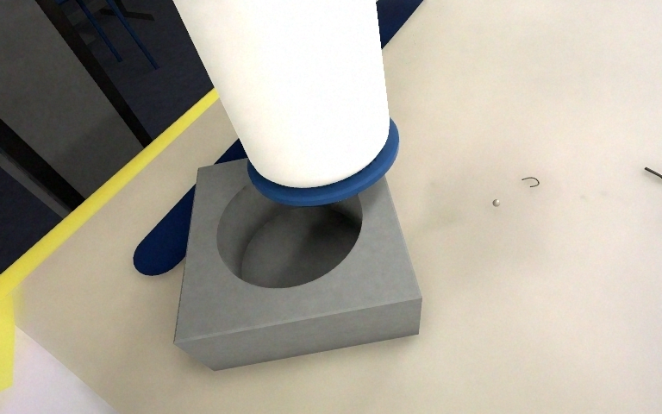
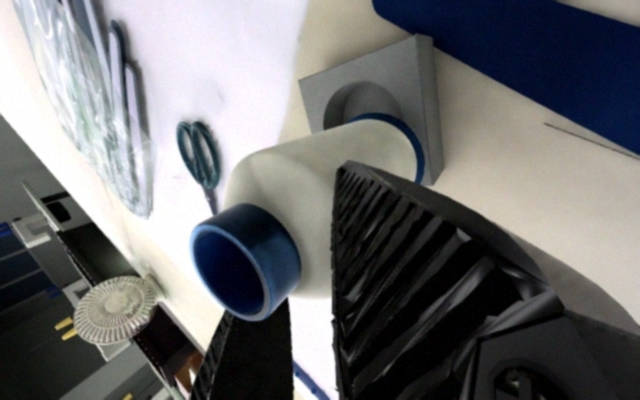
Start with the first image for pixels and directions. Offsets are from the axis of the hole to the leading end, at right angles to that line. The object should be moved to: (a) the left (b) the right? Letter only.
a
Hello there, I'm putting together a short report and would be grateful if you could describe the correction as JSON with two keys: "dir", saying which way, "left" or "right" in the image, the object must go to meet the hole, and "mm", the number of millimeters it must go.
{"dir": "left", "mm": 21}
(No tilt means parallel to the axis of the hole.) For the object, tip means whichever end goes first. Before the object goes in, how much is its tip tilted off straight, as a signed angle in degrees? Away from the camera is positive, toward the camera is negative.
-6°
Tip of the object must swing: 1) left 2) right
1
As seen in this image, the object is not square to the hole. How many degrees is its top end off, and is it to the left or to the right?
2 degrees, to the left
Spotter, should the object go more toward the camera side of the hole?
Yes
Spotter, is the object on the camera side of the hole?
No
